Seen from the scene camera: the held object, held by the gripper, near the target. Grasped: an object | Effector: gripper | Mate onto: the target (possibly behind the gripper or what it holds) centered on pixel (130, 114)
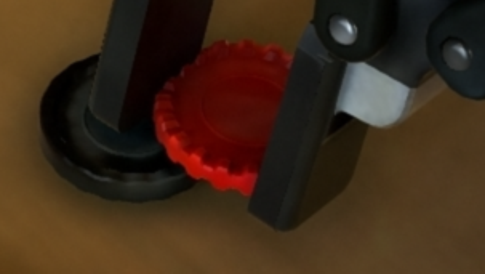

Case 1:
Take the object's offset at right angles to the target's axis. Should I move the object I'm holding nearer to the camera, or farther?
I should move it farther.

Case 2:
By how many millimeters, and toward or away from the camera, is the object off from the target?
6 mm toward the camera.

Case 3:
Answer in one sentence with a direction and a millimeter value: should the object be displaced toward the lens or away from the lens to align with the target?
It should be displaced 6 mm away from the lens.

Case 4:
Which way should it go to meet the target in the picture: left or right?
Left
